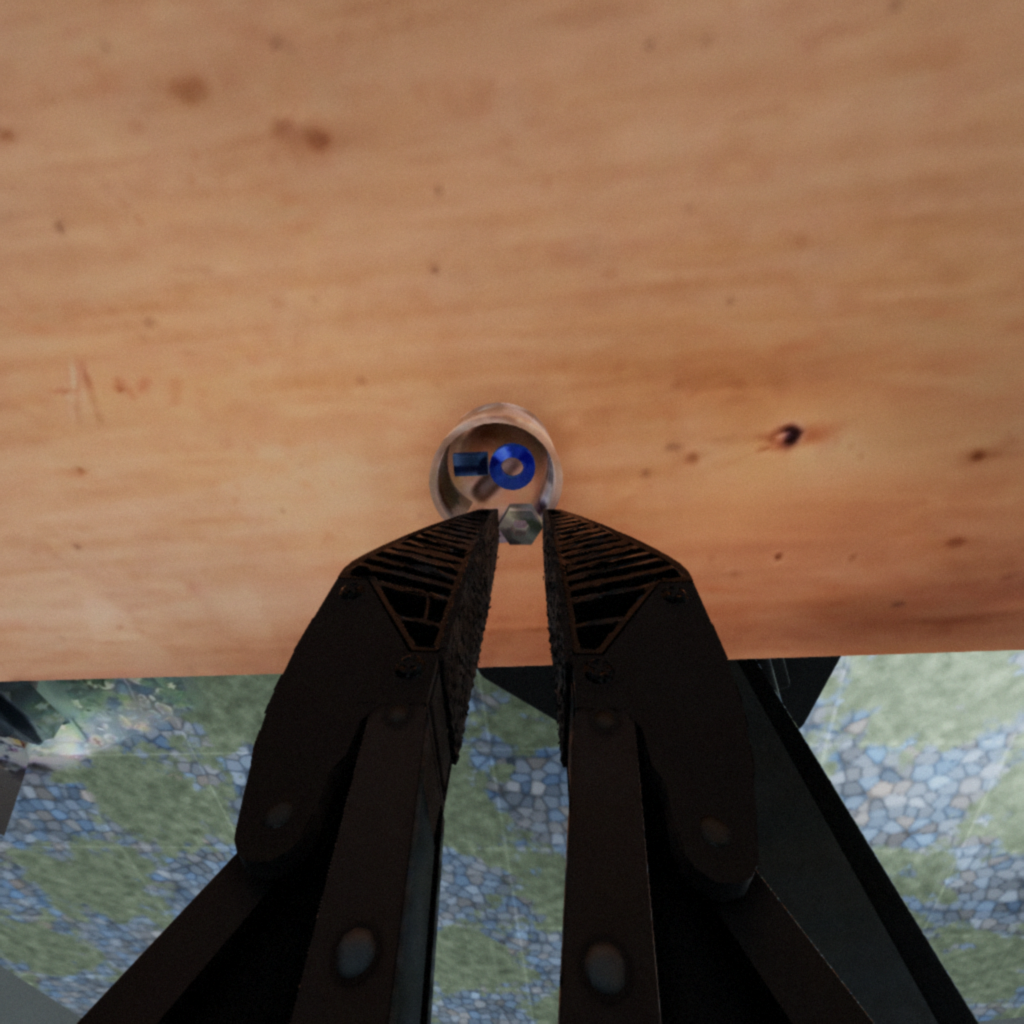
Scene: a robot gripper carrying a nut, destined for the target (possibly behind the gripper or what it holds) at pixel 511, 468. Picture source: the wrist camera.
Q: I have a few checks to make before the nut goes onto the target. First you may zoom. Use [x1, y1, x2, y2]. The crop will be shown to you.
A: [430, 420, 590, 580]
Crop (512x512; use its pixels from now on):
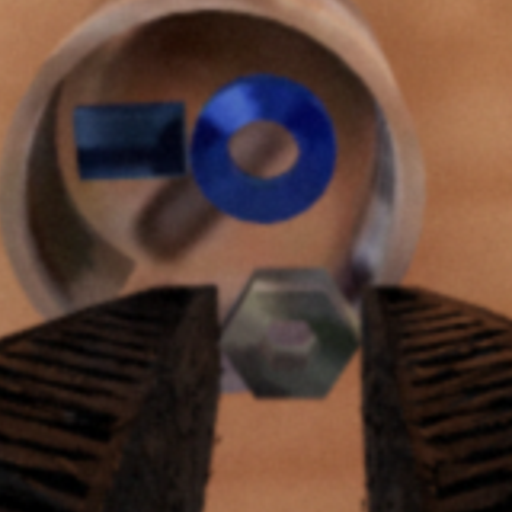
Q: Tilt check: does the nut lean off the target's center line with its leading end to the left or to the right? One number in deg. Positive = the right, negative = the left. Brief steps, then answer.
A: Leading end at x=290, y=321
10 mm back along its center line: x=287, y=372
If it were straight, that would be at x=286, y=368
The difference has a component of 1.6 px to the right
At about 11.27 px/mm, that's 1.6 / 11.27 = 0.1 mm
Its rear end leans asin(0.1 / 10) = 1° that way, so its leading end points to the left
So: -1
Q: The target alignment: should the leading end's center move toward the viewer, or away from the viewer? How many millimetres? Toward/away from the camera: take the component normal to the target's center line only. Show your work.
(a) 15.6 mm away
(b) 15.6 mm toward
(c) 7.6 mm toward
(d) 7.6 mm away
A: Leading end at x=290, y=321, target at x=262, y=155
Gap along the axis ≈ 24.9 mm
Pushed straight on, it lands at x=300, y=227
Its miss has a component of 65.6 px away from the viewer
Scale that way ≈ 8.63 px/mm
Offset = 65.6 / 8.63 = 7.6 mm
So: c
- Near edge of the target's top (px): x=271, y=84
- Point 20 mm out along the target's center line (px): x=250, y=221
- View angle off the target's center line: 19°
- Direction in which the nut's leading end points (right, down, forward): [0.05, -0.44, 0.90]
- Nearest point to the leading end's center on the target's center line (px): x=246, y=239
